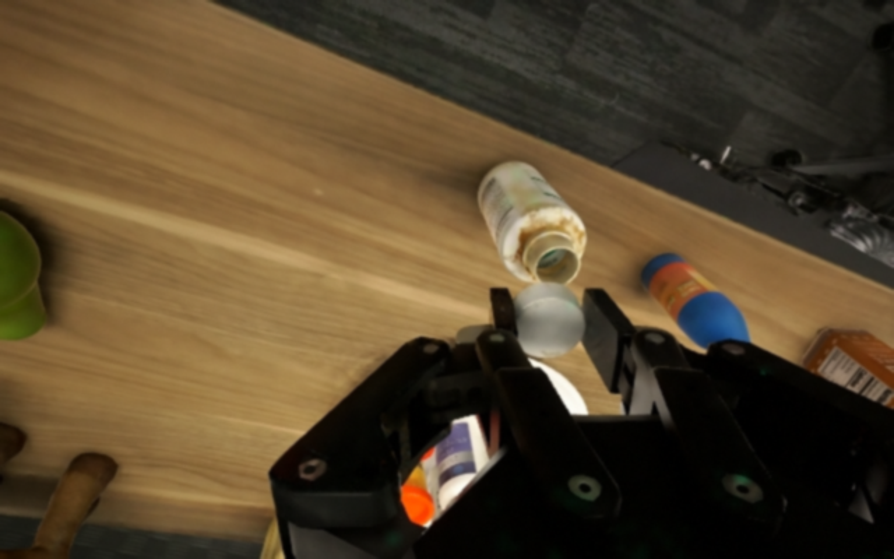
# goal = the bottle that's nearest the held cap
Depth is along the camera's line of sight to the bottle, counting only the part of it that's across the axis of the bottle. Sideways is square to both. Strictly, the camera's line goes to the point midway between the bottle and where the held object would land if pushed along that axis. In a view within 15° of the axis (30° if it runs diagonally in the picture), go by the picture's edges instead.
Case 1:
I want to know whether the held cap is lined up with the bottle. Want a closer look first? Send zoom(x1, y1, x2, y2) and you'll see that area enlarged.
zoom(430, 200, 650, 420)
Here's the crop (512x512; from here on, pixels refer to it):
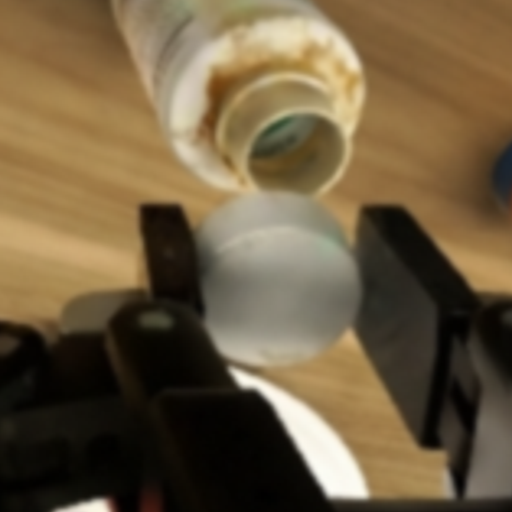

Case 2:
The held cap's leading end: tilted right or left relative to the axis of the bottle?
right

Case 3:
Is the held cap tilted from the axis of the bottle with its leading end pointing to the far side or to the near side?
far side

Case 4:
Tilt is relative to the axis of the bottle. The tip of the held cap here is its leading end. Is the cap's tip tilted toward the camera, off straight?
No.

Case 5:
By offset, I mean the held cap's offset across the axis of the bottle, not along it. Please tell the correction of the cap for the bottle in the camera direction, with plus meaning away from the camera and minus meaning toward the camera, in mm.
+8 mm

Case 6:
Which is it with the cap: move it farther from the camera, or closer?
Move it farther from the camera, 8 mm.

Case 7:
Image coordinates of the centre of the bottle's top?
[296, 157]

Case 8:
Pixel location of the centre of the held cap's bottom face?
[264, 260]

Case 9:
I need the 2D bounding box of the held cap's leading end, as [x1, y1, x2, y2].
[180, 188, 347, 327]

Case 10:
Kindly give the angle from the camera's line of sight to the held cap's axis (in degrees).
35°

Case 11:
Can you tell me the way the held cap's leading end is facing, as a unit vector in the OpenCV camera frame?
[0.01, -0.49, 0.87]

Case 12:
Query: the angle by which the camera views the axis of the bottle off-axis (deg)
35°

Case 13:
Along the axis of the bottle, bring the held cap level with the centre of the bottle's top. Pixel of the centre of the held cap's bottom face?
[215, 159]
